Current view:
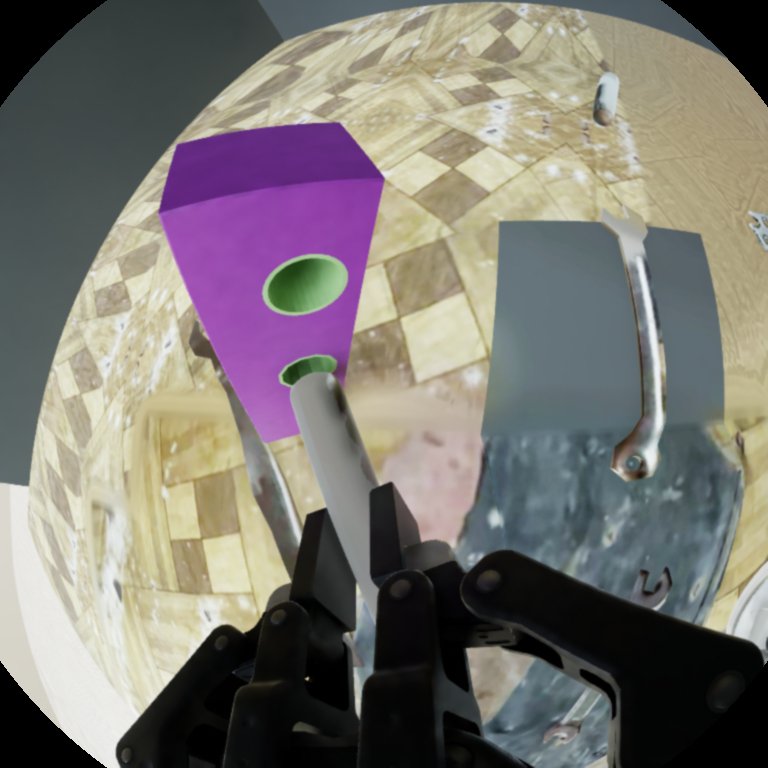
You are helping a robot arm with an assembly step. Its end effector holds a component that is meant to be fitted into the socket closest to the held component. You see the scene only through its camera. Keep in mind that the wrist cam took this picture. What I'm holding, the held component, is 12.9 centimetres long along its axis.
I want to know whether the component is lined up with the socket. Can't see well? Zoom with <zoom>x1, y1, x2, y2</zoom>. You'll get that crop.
<zoom>190, 330, 460, 600</zoom>
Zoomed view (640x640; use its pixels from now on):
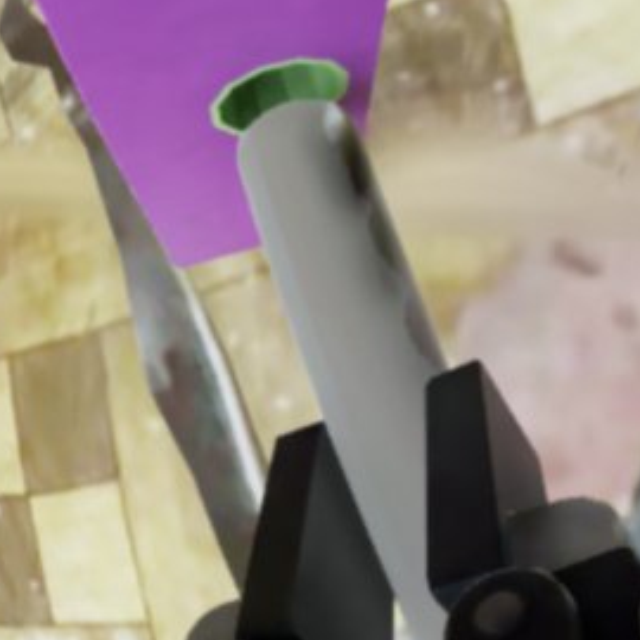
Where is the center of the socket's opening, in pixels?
(280, 99)
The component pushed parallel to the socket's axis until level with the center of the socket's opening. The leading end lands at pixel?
(281, 97)
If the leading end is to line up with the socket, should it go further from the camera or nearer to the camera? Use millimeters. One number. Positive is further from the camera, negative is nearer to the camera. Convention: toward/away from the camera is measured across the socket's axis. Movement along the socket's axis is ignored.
0.4
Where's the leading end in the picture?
(285, 110)
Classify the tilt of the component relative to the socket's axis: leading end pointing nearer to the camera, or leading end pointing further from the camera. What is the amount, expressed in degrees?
nearer, 4°
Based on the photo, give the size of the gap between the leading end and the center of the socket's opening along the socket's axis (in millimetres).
2.3 mm
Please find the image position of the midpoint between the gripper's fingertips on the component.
(412, 454)
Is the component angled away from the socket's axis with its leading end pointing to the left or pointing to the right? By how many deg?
left, 1°
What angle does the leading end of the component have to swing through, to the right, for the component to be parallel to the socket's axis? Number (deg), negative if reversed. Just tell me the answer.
1
